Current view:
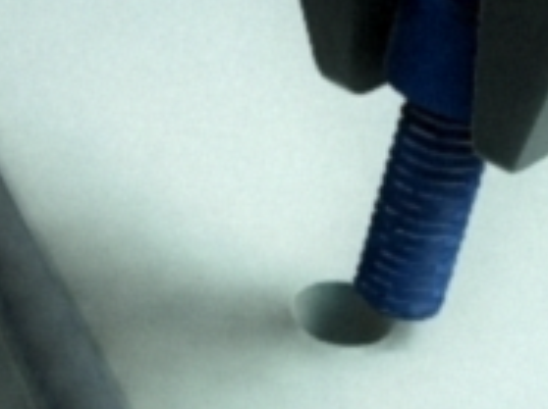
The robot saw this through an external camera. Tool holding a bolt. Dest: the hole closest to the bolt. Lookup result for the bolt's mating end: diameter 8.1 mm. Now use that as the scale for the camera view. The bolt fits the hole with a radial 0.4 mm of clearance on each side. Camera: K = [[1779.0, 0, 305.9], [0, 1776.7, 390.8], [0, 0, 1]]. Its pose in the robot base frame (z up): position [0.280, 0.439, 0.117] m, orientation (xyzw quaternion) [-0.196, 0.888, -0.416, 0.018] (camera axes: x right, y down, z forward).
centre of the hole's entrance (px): (343, 312)
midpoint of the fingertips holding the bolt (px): (468, 115)
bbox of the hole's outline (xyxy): [292, 280, 393, 344]
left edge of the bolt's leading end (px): (351, 284)
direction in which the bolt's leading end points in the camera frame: [-0.21, 0.80, 0.56]
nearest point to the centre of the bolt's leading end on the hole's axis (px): (348, 286)
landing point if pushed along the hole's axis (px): (391, 322)

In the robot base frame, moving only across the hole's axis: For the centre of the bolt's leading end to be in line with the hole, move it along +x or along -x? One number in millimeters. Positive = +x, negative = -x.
4.3

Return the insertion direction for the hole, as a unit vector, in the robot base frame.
[0.00, 0.00, -1.00]

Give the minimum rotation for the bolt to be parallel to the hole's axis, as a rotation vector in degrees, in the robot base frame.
[-7, 2, 0]

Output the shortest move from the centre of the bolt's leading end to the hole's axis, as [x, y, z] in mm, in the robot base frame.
[4.3, 0.9, 0.0]

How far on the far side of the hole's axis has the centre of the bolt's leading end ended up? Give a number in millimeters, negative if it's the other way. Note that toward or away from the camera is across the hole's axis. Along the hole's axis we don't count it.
-0.1

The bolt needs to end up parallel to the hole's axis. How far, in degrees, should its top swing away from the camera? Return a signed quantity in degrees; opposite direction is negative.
-6.7

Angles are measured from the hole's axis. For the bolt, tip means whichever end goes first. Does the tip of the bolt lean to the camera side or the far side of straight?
It leans to the camera side, by 6.7°.

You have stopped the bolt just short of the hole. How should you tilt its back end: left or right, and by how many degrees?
Left, 3.8°
